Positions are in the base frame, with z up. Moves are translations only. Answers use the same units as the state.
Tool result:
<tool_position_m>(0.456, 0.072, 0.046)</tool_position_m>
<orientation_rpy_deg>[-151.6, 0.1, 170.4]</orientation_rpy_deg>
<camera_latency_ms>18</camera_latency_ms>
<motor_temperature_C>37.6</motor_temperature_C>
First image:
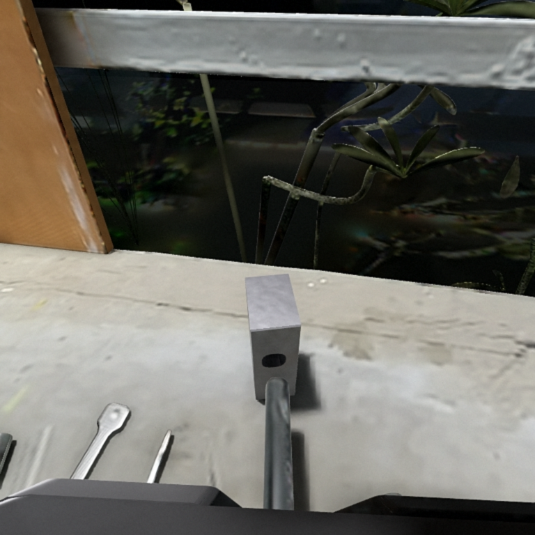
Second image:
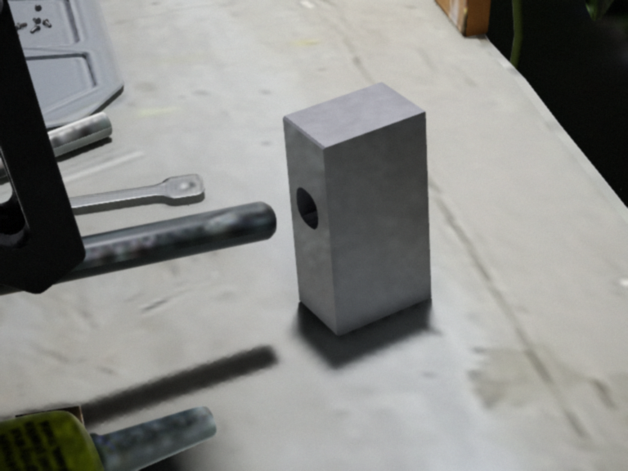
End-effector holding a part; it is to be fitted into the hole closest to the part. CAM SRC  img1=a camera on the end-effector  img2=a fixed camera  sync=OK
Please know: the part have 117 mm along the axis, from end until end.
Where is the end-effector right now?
(0.456, 0.072, 0.046)
